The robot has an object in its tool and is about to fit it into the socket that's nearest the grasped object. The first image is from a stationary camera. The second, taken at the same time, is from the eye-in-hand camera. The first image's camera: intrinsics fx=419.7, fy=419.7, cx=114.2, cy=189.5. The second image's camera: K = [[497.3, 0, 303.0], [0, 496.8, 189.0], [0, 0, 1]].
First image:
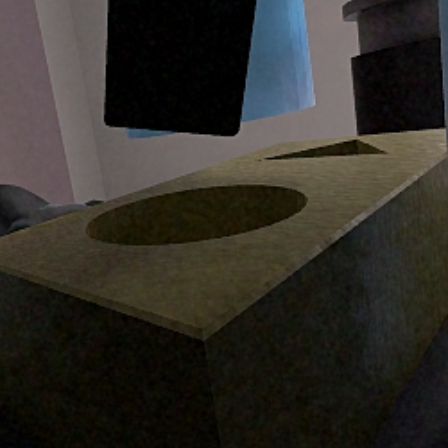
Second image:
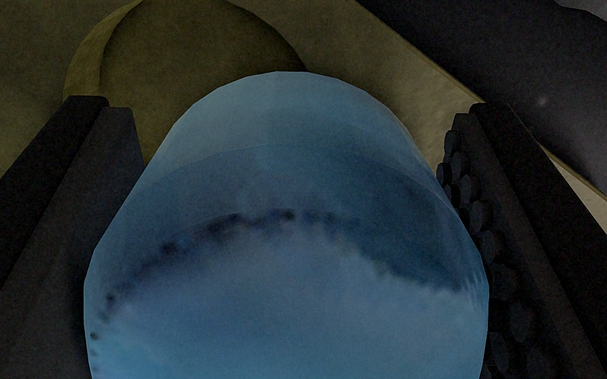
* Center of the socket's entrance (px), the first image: (190, 209)
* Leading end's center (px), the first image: (215, 121)
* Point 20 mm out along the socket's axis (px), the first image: (174, 103)
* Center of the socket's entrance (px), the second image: (194, 129)
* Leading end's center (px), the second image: (289, 209)
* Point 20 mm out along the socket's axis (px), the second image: (166, 183)
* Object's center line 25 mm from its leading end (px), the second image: (288, 336)
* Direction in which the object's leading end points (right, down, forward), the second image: [-0.02, -0.44, 0.90]
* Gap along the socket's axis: 0.0150 m
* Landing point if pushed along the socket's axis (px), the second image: (289, 166)
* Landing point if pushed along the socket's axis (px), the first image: (225, 189)
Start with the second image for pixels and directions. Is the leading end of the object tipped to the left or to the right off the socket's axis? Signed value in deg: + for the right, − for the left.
1
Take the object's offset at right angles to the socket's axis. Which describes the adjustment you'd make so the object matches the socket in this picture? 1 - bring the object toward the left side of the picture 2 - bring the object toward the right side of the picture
1
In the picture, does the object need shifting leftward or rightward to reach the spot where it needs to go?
It needs shifting leftward.
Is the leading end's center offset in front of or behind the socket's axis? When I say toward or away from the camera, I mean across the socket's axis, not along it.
Behind
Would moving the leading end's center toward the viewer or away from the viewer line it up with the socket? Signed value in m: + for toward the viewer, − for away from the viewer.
0.0027
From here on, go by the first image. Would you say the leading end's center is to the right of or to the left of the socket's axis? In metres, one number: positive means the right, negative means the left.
0.0075
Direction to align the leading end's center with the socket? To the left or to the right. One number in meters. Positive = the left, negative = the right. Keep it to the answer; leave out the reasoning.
0.0075
